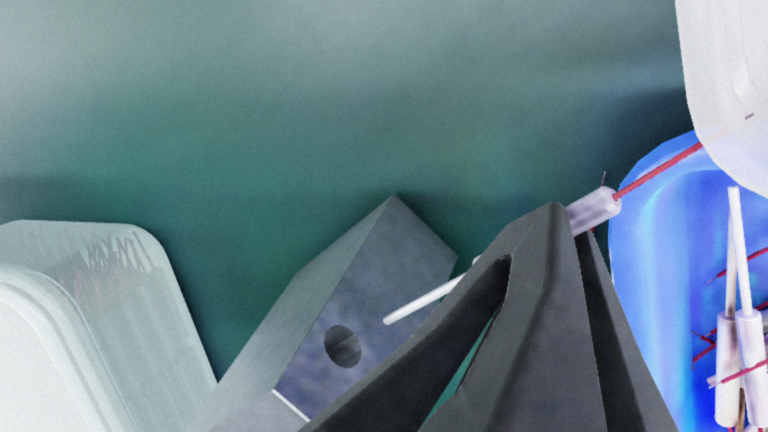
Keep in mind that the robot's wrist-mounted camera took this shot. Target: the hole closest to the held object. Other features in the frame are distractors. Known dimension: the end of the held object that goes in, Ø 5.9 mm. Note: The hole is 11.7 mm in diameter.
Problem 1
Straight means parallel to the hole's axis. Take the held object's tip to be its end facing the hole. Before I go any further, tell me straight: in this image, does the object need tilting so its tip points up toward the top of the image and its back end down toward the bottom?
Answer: No
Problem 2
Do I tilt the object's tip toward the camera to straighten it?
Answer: Yes.
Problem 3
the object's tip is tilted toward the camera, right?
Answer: no
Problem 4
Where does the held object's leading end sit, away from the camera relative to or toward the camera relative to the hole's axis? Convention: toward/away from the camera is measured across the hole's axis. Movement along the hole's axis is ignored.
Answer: Away
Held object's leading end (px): (385, 321)
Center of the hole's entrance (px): (342, 346)
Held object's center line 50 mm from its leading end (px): (525, 244)
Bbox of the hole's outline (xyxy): [324, 325, 361, 368]
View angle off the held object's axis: 42 deg
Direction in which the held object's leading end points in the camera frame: [-0.59, 0.43, 0.69]
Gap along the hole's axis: 8.5 mm
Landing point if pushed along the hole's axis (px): (366, 333)
